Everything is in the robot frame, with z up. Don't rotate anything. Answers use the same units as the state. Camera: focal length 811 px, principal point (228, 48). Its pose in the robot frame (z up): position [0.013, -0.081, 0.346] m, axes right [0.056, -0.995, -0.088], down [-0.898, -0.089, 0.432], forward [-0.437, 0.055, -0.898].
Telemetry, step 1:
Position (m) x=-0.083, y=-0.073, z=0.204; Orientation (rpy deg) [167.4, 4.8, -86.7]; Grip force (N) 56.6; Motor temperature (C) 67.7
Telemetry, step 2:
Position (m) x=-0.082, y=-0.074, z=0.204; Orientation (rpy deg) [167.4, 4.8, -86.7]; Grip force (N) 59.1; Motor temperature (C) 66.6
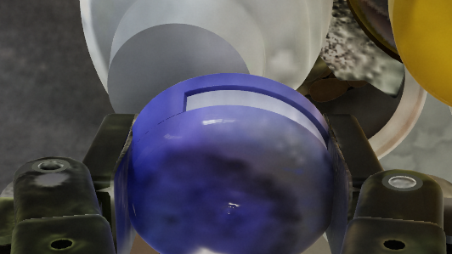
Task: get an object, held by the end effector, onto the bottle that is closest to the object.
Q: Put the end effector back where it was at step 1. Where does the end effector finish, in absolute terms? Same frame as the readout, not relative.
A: x=-0.083, y=-0.073, z=0.204
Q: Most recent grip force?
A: 59.1 N
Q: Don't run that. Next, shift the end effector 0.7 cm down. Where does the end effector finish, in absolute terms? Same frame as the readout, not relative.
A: x=-0.082, y=-0.074, z=0.197
